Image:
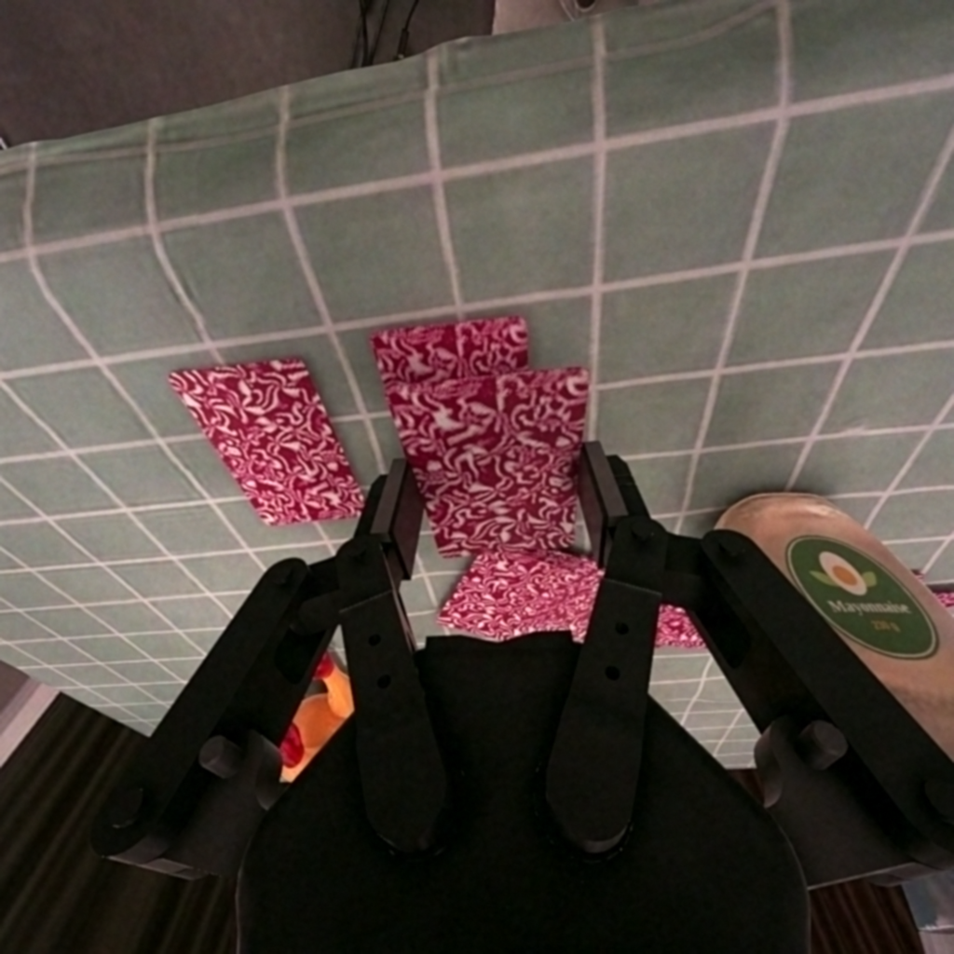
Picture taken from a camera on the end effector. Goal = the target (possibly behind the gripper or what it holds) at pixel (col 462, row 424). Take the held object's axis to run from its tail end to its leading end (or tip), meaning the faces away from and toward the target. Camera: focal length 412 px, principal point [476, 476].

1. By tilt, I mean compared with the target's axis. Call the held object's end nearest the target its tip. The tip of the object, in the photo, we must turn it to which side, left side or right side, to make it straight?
right
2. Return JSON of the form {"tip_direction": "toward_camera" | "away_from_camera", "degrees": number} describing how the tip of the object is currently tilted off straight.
{"tip_direction": "toward_camera", "degrees": 6}
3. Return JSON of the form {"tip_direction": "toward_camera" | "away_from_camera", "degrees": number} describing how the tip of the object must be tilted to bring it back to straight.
{"tip_direction": "away_from_camera", "degrees": 6}
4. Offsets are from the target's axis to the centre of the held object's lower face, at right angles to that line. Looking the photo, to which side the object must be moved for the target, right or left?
Left
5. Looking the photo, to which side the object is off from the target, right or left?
Right
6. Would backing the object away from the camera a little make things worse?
No
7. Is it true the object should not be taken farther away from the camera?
No
